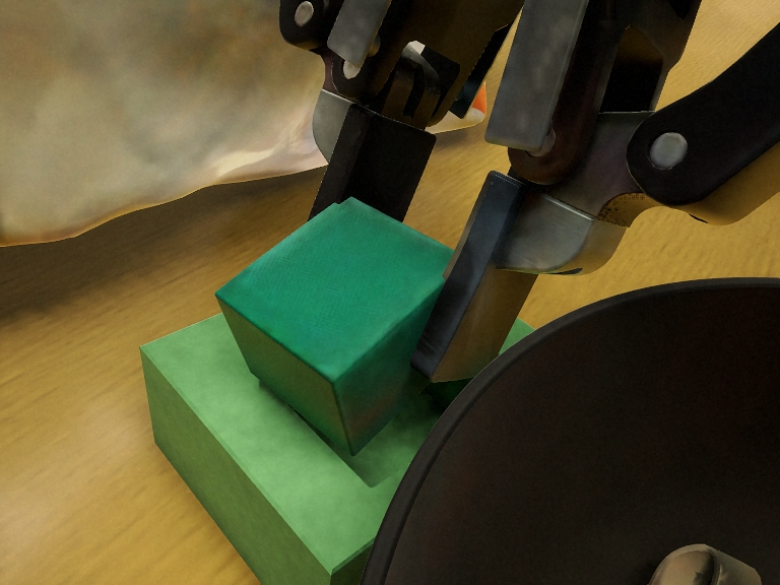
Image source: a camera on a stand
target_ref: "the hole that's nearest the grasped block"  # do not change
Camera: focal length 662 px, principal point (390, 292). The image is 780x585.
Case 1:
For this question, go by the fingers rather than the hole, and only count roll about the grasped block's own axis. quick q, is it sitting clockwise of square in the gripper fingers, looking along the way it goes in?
no

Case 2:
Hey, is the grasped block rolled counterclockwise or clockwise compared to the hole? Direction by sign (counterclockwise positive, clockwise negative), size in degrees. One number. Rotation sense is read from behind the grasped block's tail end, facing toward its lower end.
5

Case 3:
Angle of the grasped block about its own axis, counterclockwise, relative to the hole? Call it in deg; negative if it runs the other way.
5

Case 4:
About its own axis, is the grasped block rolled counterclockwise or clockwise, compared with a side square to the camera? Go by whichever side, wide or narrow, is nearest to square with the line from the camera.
Counterclockwise

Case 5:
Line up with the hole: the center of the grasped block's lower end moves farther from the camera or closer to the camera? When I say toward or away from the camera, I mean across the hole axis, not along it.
Closer

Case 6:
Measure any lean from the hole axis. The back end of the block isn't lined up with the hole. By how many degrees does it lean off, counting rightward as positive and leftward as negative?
-11°

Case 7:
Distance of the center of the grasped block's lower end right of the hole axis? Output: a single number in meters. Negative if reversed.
-0.0060

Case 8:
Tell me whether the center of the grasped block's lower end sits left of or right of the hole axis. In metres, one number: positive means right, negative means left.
-0.0060

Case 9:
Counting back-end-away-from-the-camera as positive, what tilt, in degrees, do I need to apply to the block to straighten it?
11 degrees

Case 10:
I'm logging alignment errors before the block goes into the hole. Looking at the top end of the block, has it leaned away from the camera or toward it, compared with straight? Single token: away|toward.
toward
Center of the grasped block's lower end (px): (360, 357)
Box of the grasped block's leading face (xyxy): [248, 275, 472, 460]
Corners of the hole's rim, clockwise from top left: (265, 381), (395, 315), (503, 400), (372, 491)
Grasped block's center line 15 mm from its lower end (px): (350, 309)
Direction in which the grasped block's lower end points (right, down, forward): [0.10, 0.67, 0.74]
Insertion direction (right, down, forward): [-0.11, 0.79, 0.61]
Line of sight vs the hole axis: 44°
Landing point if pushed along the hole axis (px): (357, 381)
